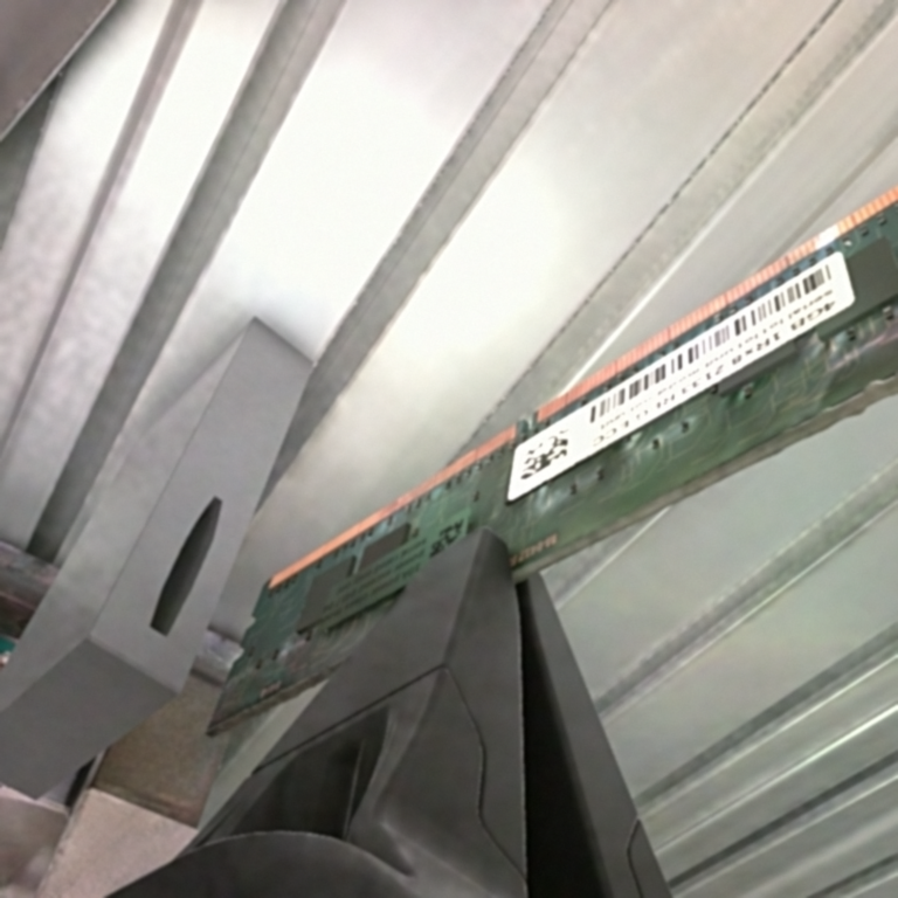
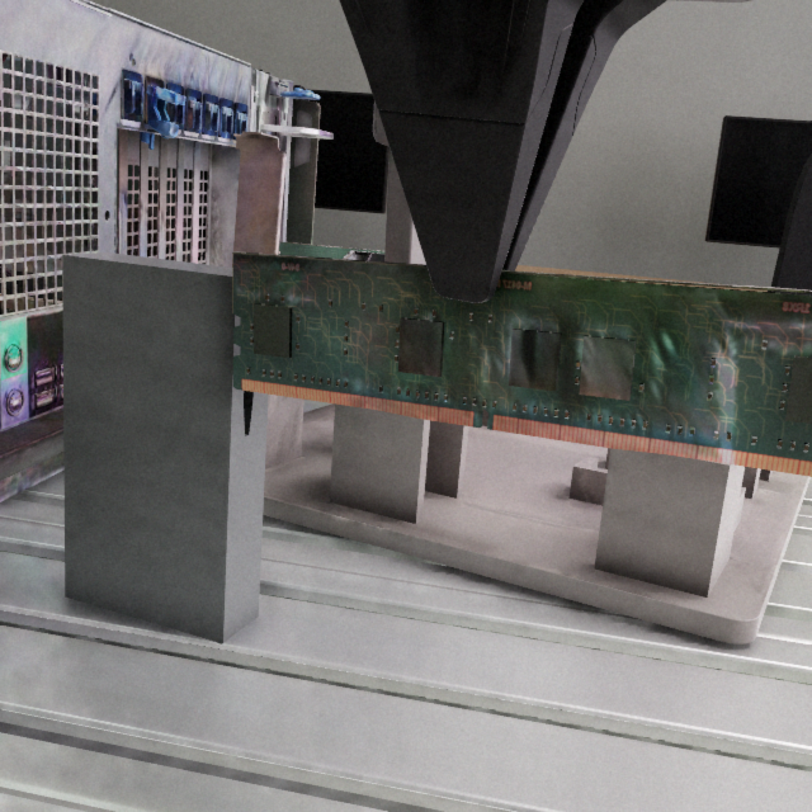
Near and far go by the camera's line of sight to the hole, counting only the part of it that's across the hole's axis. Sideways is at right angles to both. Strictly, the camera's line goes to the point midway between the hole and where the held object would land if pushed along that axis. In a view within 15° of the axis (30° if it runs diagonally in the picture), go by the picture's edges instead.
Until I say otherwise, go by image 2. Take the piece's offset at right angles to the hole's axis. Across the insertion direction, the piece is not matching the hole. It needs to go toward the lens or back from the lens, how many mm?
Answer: Back from the lens, 15.7 mm.
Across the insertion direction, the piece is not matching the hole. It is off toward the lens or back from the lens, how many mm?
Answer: Toward the lens, 15.7 mm.
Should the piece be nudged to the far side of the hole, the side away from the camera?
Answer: Yes
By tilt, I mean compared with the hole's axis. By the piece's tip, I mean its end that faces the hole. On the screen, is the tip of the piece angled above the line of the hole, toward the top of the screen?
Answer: No
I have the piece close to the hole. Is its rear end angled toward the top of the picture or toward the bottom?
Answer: Top
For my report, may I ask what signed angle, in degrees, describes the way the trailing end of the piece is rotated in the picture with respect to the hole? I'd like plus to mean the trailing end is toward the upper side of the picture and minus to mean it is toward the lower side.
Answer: +2°
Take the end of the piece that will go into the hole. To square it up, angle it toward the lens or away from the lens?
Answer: Toward the lens
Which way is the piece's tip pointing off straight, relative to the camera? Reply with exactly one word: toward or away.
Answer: away
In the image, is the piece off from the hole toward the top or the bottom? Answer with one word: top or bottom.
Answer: top
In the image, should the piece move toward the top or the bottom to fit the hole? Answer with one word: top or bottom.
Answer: bottom
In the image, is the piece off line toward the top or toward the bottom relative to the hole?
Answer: Toward the top
